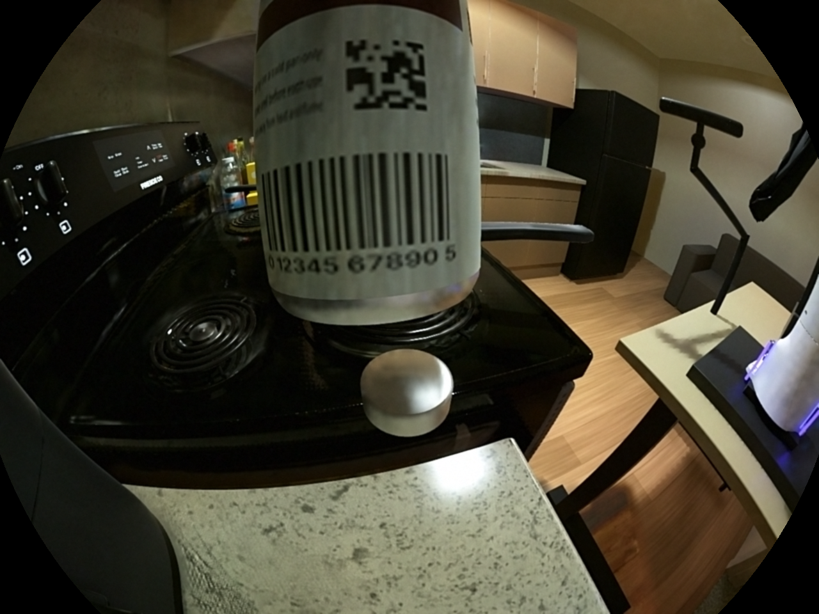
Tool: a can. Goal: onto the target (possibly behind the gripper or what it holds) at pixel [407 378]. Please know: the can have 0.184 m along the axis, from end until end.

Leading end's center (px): (375, 286)
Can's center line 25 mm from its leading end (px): (369, 188)
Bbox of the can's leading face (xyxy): [279, 263, 474, 327]
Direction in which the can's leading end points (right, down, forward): [0.04, 0.93, 0.37]
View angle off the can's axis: 73 degrees
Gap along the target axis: 23 mm
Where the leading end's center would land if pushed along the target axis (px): (379, 351)

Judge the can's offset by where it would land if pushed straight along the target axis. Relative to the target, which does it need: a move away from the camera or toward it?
toward

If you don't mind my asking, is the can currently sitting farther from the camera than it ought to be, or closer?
farther

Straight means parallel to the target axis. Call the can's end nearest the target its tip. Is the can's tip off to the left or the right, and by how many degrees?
The right, 3°

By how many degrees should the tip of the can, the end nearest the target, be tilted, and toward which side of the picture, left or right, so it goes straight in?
3° to the left

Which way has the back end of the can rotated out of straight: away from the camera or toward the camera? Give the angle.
Away from the camera, 13°
